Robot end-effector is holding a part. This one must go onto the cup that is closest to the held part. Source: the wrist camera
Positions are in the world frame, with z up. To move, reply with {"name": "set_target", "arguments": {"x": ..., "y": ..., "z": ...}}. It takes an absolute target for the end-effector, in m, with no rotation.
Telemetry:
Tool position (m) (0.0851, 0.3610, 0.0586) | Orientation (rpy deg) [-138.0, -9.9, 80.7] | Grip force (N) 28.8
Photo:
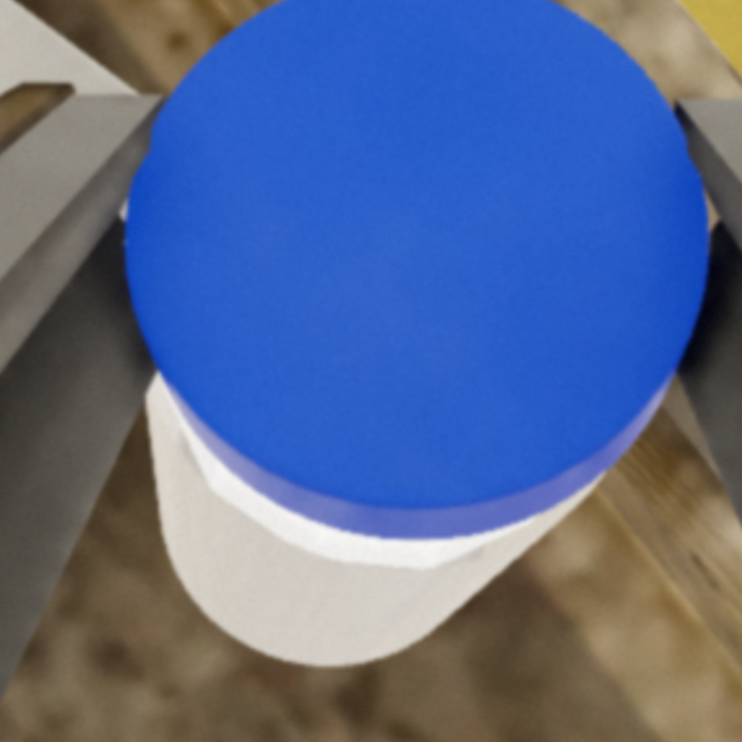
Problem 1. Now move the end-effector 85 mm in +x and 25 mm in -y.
{"name": "set_target", "arguments": {"x": 0.1701, "y": 0.3360, "z": 0.0586}}
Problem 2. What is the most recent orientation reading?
[-138.0, -9.9, 80.7]
